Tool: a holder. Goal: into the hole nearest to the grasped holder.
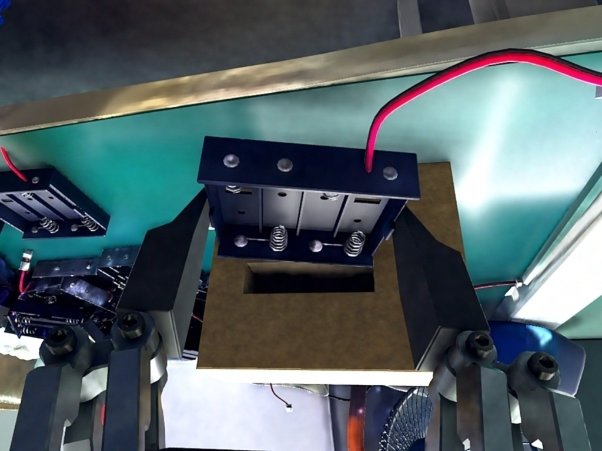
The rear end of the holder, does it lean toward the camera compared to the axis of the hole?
yes
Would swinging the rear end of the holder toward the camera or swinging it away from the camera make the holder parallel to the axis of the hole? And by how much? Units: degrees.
7° away
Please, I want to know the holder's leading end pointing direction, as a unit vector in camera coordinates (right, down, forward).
[-0.08, 0.43, 0.90]
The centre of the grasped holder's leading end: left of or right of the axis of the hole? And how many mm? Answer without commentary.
0 mm
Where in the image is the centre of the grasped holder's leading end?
(296,245)
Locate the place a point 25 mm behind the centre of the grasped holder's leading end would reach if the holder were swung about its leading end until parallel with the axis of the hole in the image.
(285,216)
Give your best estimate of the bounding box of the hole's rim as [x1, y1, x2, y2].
[242, 259, 375, 294]
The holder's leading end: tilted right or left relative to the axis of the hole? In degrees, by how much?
12° left
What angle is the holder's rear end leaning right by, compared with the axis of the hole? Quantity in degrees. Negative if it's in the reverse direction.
12
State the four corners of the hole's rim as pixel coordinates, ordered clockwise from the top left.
(246,263), (373,259), (375,291), (242,294)
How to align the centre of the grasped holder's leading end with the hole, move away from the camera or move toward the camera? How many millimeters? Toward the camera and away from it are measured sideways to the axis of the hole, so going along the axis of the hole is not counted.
0 mm
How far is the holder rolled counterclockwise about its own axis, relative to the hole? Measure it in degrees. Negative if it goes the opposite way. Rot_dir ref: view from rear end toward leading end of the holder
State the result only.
0
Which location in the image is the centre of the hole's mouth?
(307,276)
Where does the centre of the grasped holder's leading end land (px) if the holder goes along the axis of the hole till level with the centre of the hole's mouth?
(308,275)
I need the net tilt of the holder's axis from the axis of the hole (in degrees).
14
